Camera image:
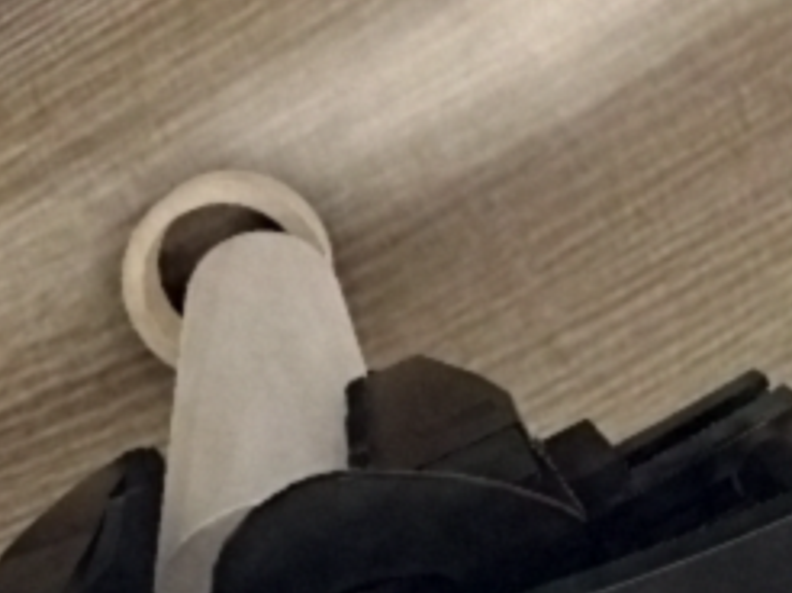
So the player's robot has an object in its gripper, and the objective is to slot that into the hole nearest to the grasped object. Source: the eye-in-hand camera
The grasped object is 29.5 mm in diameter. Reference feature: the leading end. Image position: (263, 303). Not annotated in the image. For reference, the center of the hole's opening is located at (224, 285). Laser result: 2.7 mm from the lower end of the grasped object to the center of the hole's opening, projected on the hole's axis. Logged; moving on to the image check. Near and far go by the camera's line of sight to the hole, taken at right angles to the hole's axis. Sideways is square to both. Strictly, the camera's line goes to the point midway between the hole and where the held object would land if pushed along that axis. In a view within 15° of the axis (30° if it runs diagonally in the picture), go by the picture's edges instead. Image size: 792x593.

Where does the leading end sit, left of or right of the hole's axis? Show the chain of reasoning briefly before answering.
Leading end at (263, 303), hole at (224, 285)
Gap along the axis ≈ 2.7 mm
Pushed straight in, it lands at (264, 299)
Its miss has a component of 42.0 px right
Scale that way ≈ 5.18 px/mm
Offset = 42.0 / 5.18 = 8.1 mm
So: Right

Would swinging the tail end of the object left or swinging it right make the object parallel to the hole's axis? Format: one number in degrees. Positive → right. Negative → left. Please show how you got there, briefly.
Leading end at (263, 303)
50 mm back along its center line: (275, 427)
If it were straight, that would be at (231, 398)
The difference has a component of 52.4 px right
At about 7.05 px/mm, that's 52.4 / 7.05 = 7.4 mm
Its tail end leans asin(7.4 / 50) = 9° that way, so its leading end points left
So: -9

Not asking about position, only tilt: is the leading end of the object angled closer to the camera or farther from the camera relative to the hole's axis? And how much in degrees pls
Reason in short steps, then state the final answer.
Leading end at (263, 303)
50 mm back along its center line: (275, 427)
If it were straight, that would be at (231, 398)
The difference has a component of 11.6 px farther from the camera
At about 6.4 px/mm, that's 11.6 / 6.4 = 1.8 mm
Its tail end leans asin(1.8 / 50) = 2° that way, so its leading end points closer to the camera
So: 2° closer
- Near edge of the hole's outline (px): (255, 209)
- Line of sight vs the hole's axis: 17°
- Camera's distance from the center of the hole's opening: 19.0 cm
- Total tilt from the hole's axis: 9°
